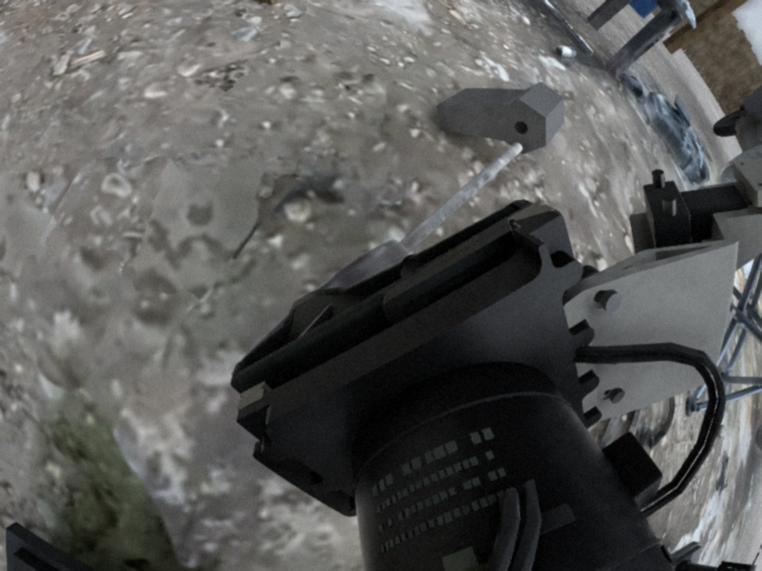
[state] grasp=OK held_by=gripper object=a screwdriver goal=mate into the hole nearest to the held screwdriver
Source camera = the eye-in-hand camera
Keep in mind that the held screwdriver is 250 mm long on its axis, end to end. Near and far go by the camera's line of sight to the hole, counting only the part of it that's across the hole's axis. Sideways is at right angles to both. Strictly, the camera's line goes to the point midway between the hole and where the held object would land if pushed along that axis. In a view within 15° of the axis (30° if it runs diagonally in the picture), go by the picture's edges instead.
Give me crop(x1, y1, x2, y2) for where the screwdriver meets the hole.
crop(460, 120, 560, 220)
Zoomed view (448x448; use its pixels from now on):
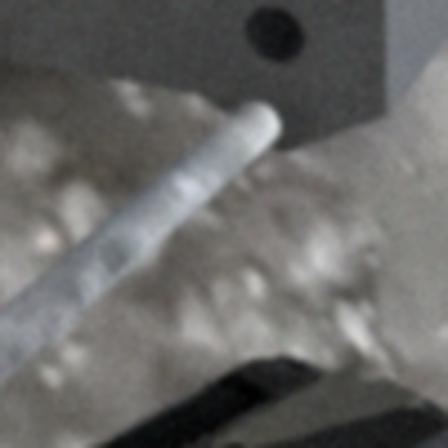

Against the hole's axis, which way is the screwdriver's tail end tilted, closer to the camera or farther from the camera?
Farther

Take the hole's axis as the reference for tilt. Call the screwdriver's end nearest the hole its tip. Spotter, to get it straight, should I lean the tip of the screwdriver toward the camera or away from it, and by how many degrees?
Away from the camera, 6°

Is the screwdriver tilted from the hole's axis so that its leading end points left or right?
Right

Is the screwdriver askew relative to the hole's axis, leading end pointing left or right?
Right

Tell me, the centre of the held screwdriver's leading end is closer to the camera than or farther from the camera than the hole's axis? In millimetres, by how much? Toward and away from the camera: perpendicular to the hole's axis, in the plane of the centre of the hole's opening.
Farther, 10 mm
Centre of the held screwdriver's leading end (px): (259, 121)
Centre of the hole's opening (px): (274, 34)
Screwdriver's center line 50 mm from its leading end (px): (106, 250)
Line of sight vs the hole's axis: 30°
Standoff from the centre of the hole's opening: 10 mm
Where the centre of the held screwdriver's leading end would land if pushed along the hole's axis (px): (278, 100)
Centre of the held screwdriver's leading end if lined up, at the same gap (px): (255, 54)
